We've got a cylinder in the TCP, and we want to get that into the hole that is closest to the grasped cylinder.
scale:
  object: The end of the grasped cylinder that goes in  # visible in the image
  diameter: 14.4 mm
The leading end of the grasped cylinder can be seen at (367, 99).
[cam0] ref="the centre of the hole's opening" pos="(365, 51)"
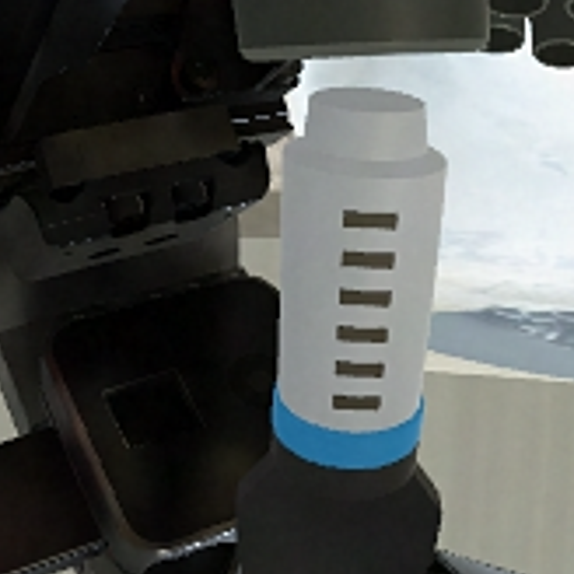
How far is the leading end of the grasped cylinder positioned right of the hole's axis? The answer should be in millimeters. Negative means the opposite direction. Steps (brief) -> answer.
Leading end at (367, 99), hole at (365, 51)
Gap along the axis ≈ 4.2 mm
Pushed straight in, it lands at (363, 51)
Its miss has a component of 2.3 px left
Scale that way ≈ 11.87 px/mm
Offset = 2.3 / 11.87 = 0.2 mm
Final answer: -0.2
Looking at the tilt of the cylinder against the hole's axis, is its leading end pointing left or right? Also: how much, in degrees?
Right, 7 deg
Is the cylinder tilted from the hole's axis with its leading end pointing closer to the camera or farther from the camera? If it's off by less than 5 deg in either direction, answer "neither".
Closer
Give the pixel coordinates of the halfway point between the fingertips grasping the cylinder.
(331, 564)
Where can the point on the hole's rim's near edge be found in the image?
(365, 55)
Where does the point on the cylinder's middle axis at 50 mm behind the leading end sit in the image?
(335, 537)
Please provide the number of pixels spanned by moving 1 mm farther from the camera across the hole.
0.4
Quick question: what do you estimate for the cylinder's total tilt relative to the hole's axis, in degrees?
10 deg
